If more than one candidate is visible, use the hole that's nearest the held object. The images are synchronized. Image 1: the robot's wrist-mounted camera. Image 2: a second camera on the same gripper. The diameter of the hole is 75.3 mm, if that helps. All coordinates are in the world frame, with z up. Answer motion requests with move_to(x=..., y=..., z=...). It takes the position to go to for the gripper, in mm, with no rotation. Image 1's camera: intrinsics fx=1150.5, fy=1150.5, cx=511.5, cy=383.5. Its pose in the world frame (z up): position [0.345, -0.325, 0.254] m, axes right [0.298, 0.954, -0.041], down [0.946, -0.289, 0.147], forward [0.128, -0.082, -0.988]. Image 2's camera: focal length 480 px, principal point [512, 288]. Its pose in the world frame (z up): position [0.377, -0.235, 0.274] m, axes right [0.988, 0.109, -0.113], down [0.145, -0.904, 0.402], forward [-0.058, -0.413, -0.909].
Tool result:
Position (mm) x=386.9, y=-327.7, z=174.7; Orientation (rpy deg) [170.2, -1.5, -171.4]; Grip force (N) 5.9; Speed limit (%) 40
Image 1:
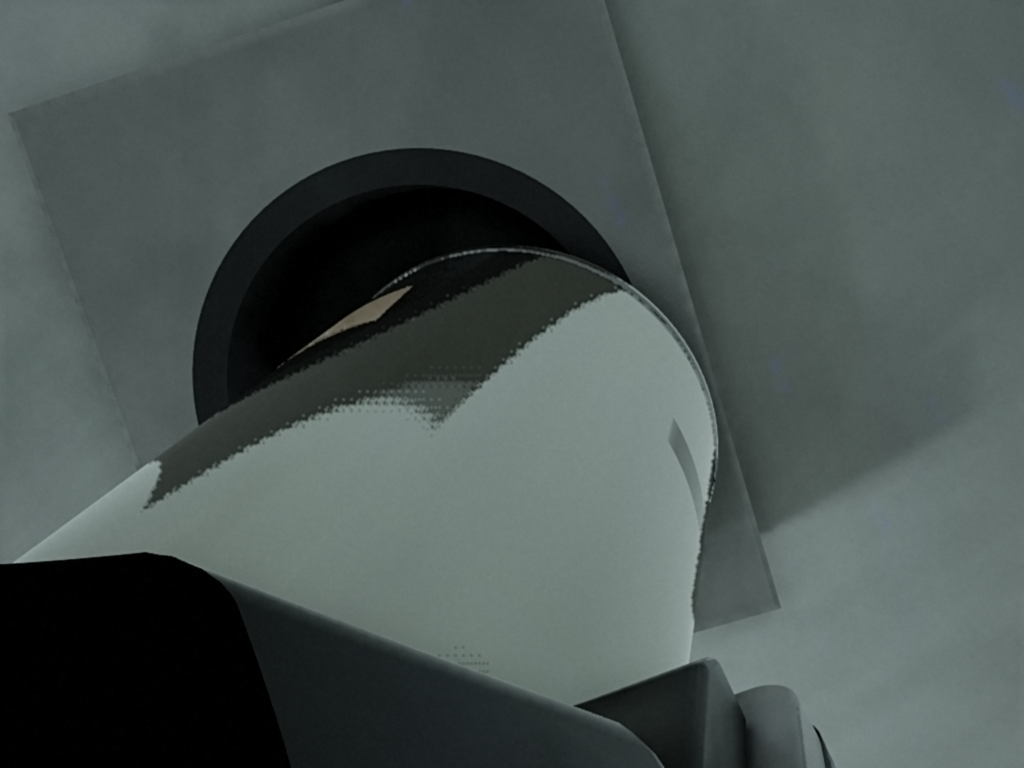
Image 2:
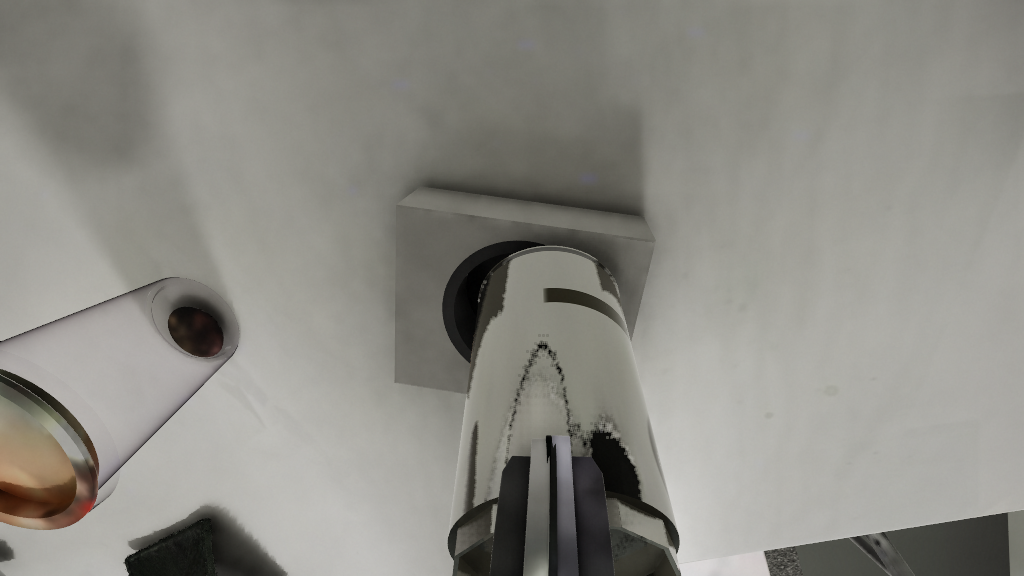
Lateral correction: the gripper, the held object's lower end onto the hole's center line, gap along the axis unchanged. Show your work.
Now at x=386.9, y=-327.7, z=174.7
Move by x=-14.3, y=-14.8, z=0.0
x: 386.9 - 14.3 = 372.6
y: -327.7 - 14.8 = -342.5
z: 174.7 + 0.0 = 174.7
So: move_to(x=372.6, y=-342.5, z=174.7)
